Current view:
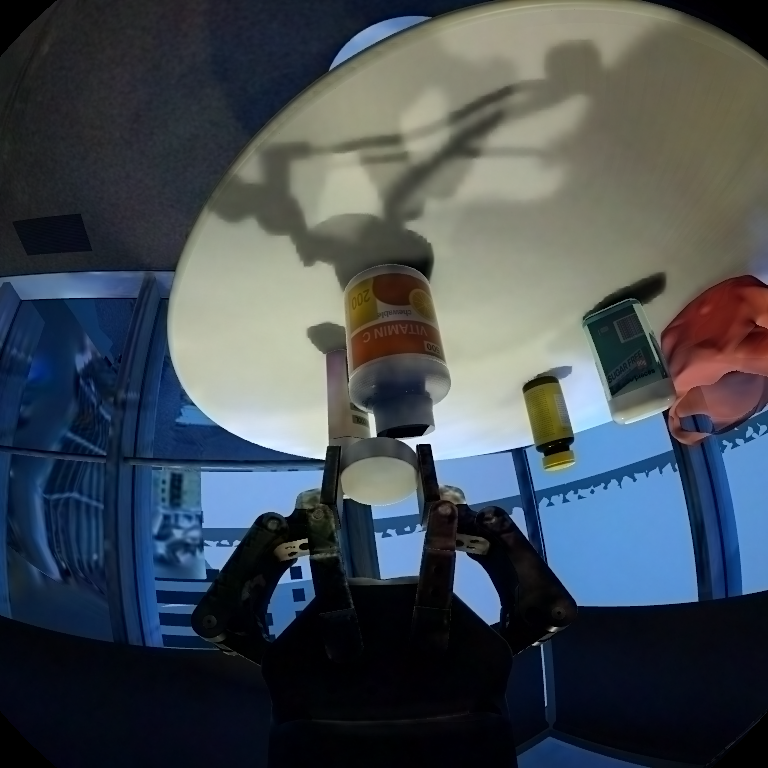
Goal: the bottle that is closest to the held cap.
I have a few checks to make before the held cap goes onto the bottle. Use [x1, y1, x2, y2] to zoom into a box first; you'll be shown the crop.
[290, 390, 470, 570]
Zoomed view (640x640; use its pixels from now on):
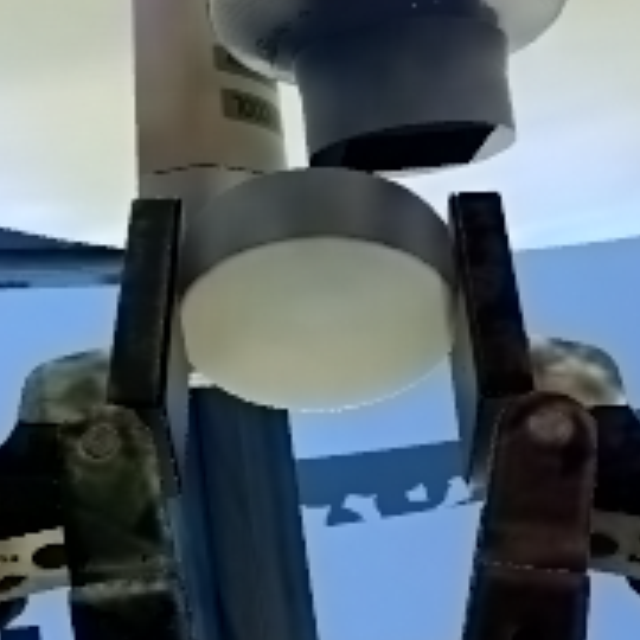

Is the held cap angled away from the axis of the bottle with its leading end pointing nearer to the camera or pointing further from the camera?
further

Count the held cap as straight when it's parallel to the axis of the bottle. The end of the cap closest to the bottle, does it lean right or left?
It leans right.

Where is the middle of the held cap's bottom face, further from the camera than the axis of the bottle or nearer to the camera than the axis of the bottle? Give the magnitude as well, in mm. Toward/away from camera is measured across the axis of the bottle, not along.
1.1 mm nearer
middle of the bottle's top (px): [412, 152]
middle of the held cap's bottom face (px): [316, 265]
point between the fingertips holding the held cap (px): [315, 238]
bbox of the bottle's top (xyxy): [307, 120, 516, 179]
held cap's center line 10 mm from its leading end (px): [318, 319]
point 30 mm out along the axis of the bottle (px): [438, 354]
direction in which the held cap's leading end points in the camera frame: [-0.04, -0.57, 0.82]
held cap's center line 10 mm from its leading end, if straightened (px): [323, 334]
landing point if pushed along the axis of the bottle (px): [305, 163]
